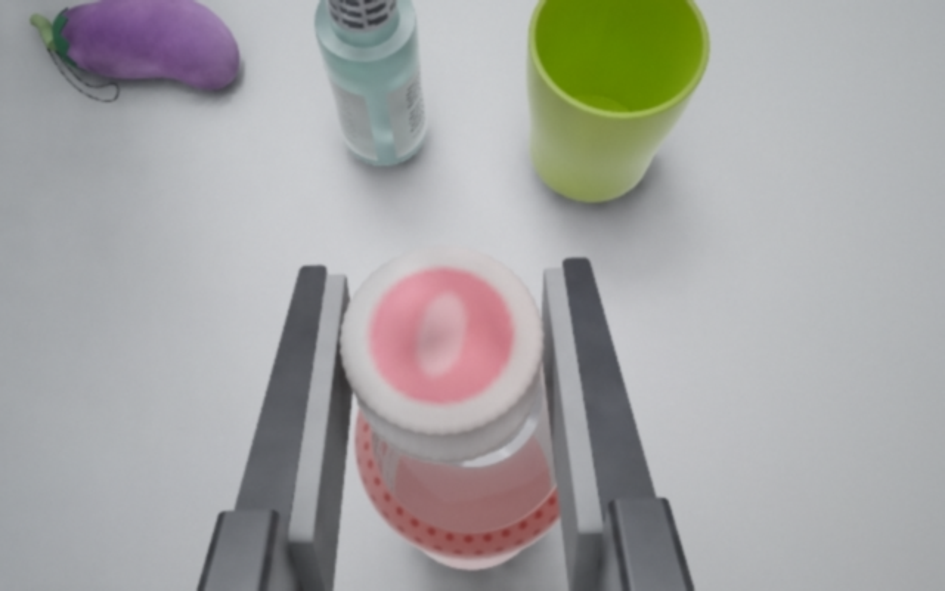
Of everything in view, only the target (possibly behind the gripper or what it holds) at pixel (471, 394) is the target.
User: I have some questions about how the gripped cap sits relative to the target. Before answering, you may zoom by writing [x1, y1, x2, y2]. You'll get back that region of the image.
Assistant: [150, 141, 600, 591]
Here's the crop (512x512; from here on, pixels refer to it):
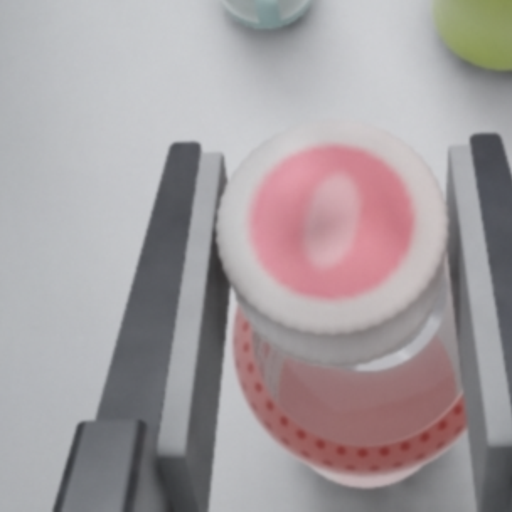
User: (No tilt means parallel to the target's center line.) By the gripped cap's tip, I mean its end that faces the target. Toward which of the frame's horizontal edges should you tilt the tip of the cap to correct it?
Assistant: Toward the top edge
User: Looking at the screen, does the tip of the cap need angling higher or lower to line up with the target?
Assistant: Higher
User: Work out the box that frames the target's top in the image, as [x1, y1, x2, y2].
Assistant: [283, 209, 447, 370]
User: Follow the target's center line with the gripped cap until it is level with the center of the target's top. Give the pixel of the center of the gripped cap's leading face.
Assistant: (342, 317)
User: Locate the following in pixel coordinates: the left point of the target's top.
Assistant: (282, 288)
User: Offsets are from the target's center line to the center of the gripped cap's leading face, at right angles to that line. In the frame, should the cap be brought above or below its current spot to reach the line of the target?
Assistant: Above
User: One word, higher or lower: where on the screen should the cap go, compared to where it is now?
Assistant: higher
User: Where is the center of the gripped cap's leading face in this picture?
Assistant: (337, 263)
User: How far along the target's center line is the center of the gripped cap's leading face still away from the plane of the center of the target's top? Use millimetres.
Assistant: Hard to tell when looking along the axis: roughly 37 to 56 mm. A side view would settle it.
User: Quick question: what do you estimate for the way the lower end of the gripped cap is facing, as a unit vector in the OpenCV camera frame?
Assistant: [0.01, 0.39, 0.92]
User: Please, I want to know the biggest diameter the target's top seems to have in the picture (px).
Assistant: 165 px
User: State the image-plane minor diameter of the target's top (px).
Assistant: 160 px
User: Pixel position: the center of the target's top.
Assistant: (365, 288)
